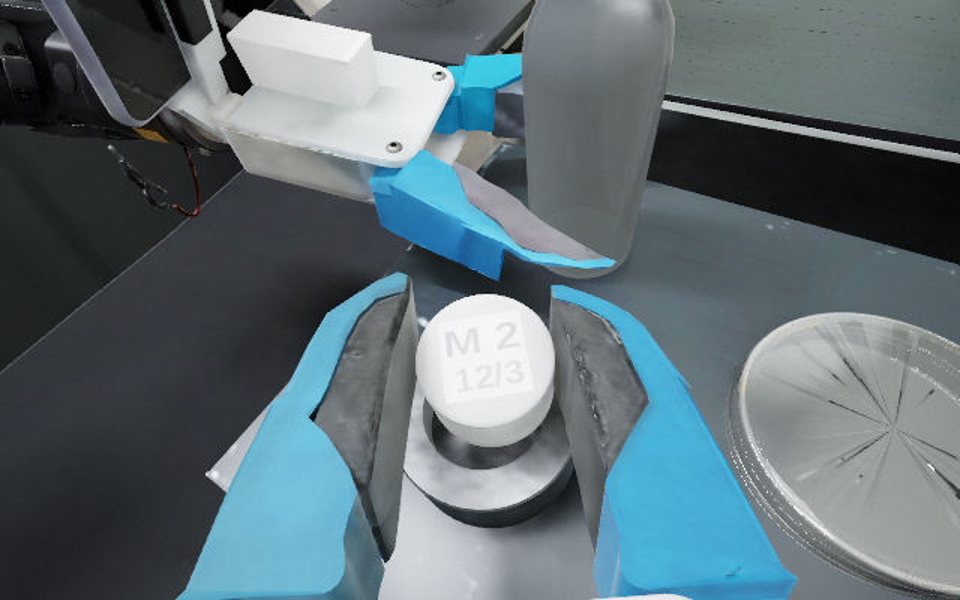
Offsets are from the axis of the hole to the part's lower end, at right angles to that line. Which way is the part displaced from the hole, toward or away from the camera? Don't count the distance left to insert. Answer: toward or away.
away
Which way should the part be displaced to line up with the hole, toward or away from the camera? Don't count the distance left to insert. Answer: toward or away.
toward
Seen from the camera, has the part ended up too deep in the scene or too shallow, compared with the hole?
Too deep
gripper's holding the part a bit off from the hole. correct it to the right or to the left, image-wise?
to the left
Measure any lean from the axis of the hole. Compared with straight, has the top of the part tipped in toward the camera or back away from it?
It has tipped 9 degrees in toward the camera.
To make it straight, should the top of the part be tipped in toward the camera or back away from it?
It should be tipped 9 degrees back away from the camera.
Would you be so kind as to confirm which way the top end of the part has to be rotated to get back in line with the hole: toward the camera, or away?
Away
